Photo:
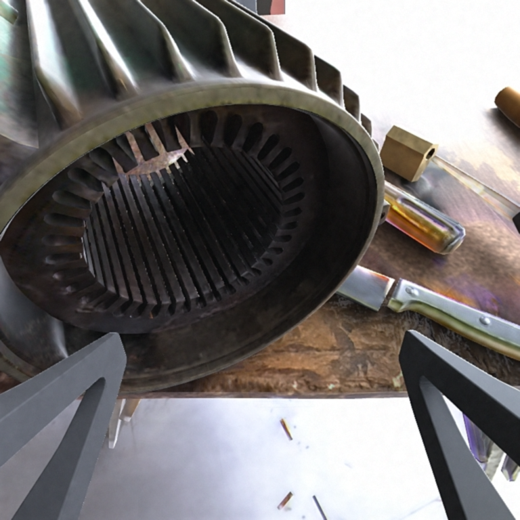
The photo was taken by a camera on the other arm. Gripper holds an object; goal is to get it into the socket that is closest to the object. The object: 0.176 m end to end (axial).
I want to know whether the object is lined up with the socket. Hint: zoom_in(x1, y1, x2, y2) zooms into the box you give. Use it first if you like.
zoom_in(380, 120, 480, 220)
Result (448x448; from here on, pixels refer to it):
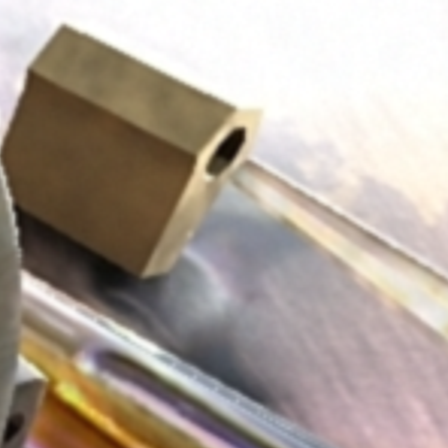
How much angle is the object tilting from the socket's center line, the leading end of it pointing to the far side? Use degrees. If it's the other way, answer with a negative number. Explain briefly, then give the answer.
If it were straight, the object would be seen about 69° from end-on
It's seen about 62° from end-on
Its back end leans 69 - 62 = 7° to the near side, so its leading end points to the far side
Answer: 7
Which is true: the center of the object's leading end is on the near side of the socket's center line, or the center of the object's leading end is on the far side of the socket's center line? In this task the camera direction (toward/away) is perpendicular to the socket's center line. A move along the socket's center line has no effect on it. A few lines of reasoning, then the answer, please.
Leading end at [243, 170], socket at [225, 153]
Gap along the axis ≈ 3.4 mm
Pushed straight in, it lands at [228, 163]
Its miss has a component of 8.2 px to the far side
Scale that way ≈ 1.85 px/mm
Offset = 8.2 / 1.85 = 4.4 mm
Answer: Far side
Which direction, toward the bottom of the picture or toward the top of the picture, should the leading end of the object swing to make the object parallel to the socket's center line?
Down
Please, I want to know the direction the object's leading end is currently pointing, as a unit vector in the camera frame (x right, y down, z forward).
[-0.43, -0.70, 0.58]
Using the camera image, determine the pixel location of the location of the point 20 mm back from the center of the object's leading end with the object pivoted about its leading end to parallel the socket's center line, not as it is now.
[330, 215]
